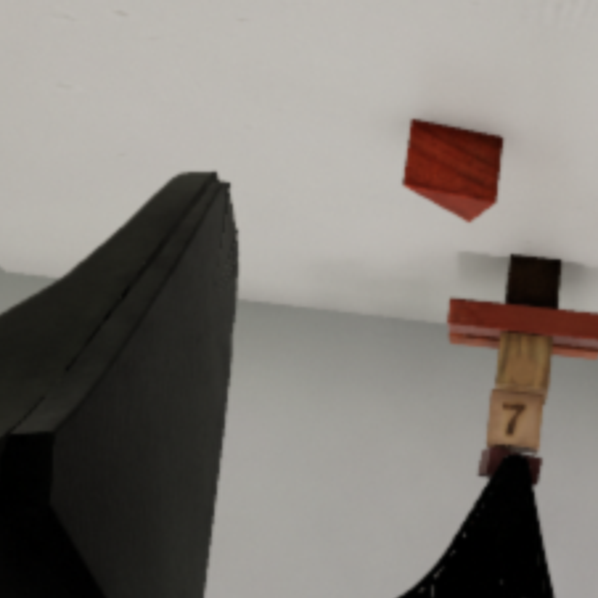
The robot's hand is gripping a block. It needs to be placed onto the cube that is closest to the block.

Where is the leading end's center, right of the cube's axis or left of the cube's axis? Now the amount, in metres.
0.000 m
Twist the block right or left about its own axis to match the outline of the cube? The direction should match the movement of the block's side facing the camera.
left
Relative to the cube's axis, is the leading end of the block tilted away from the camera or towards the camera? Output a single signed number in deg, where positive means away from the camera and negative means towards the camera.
0
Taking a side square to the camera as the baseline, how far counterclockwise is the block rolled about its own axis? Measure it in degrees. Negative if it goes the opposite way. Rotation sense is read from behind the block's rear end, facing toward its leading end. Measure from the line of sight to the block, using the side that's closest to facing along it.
-10
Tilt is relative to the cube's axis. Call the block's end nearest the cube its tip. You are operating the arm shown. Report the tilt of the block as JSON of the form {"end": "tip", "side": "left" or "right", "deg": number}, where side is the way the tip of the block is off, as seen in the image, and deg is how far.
{"end": "tip", "side": "right", "deg": 5}
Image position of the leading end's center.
x=511, y=453
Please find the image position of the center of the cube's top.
x=512, y=449
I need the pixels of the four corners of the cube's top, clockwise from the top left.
x=485, y=443, x=539, y=449, x=538, y=454, x=486, y=448
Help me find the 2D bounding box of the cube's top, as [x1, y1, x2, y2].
[485, 443, 539, 454]
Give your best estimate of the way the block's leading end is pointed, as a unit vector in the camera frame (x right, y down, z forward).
[0.20, -0.91, 0.36]
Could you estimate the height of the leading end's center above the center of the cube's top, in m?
0.002 m
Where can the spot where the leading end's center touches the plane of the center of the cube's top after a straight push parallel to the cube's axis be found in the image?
x=512, y=449
